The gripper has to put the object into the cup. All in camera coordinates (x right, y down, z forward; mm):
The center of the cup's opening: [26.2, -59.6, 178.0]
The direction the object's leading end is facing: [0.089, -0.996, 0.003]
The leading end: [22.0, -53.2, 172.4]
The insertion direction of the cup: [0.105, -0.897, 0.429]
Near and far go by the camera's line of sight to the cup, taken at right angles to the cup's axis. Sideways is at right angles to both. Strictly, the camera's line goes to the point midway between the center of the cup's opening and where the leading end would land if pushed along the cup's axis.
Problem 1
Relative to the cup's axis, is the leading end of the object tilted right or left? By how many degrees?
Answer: Right, 2°

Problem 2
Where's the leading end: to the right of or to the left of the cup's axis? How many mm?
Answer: Left, 3.1 mm

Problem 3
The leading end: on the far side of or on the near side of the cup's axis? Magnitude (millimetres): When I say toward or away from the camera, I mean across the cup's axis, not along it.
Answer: Near side, 2.6 mm

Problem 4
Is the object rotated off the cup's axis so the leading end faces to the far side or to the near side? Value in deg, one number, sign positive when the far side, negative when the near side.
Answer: -25
